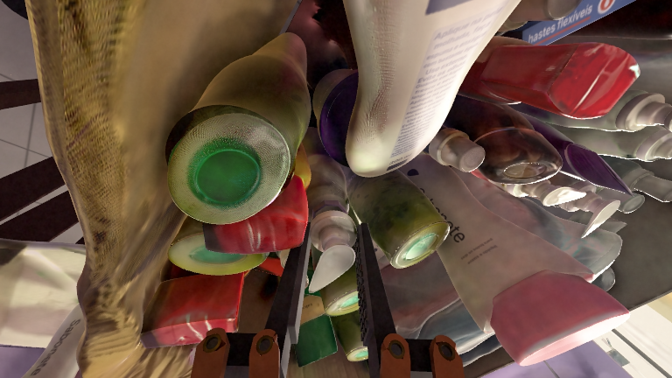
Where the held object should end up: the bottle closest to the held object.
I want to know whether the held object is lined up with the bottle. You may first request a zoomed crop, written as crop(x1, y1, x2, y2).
crop(270, 190, 370, 290)
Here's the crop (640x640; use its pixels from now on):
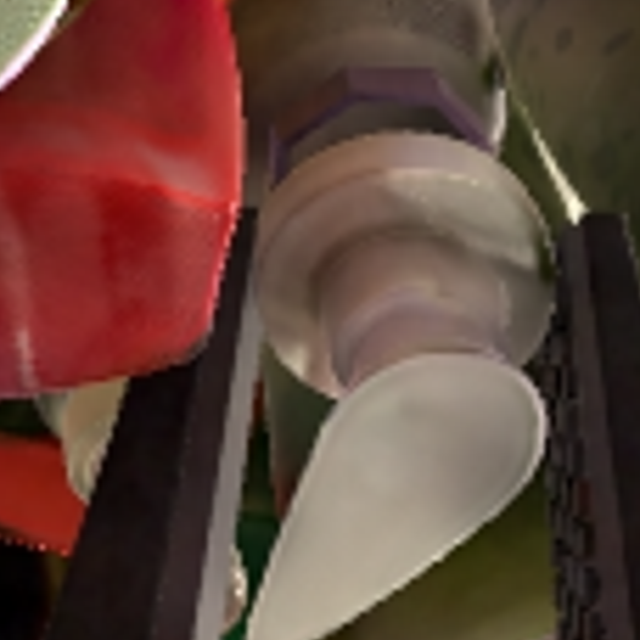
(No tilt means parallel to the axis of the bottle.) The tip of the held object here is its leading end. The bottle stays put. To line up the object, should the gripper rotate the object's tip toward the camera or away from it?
Rotate the tip 7° toward the camera.
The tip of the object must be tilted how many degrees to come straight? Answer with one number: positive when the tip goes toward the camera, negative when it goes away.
+7°
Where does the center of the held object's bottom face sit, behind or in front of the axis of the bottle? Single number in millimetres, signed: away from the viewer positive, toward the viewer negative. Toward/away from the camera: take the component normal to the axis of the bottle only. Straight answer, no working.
-0.6
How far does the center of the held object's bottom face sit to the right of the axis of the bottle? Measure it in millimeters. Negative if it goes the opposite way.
0.0
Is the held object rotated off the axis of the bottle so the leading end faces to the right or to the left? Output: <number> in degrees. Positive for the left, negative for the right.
-5
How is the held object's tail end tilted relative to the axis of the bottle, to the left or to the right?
Left
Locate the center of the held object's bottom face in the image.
[398, 252]
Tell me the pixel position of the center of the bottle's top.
[380, 181]
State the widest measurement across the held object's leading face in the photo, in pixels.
293 px
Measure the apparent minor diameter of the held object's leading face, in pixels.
234 px
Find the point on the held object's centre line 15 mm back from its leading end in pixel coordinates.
[407, 349]
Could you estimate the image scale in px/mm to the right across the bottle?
8.8
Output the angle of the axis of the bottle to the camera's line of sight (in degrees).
41 deg
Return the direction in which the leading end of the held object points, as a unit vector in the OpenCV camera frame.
[-0.07, -0.45, 0.89]
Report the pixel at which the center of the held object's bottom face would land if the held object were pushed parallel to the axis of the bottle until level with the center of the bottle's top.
[379, 177]
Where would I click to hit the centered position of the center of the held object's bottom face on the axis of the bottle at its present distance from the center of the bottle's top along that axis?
[399, 256]
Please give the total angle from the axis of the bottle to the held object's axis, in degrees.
9 deg
